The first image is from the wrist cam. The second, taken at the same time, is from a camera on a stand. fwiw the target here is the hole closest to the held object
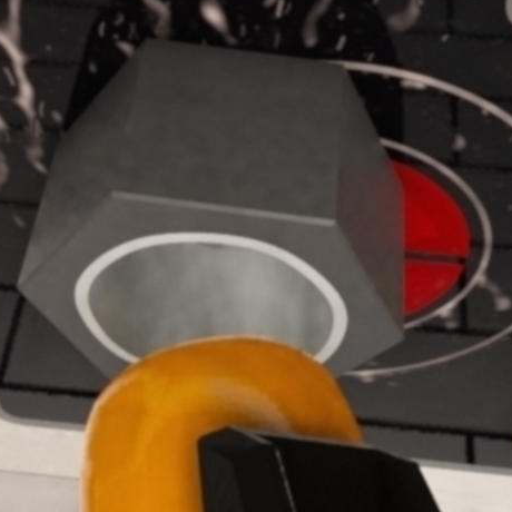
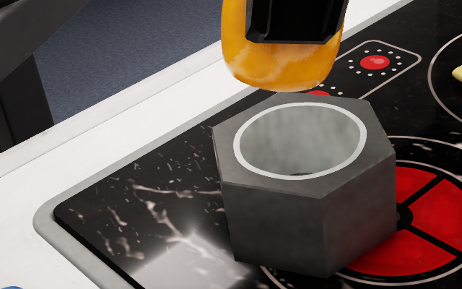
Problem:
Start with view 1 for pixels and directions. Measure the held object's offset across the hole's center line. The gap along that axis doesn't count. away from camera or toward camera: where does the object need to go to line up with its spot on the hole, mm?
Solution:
away from camera, 11.3 mm

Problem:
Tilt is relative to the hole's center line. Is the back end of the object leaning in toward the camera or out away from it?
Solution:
away
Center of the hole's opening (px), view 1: [209, 316]
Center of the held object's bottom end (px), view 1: [207, 381]
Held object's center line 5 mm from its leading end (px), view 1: [213, 413]
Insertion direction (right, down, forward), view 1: [0.11, -0.79, 0.60]
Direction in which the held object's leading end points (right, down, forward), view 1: [-0.16, -0.83, 0.54]
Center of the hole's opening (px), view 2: [298, 138]
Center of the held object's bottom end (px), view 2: [273, 76]
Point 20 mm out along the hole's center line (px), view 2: [293, 85]
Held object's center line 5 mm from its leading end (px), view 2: [275, 61]
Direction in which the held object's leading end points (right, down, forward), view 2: [-0.12, 0.88, 0.46]
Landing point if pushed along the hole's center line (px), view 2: [278, 123]
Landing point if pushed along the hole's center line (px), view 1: [221, 276]
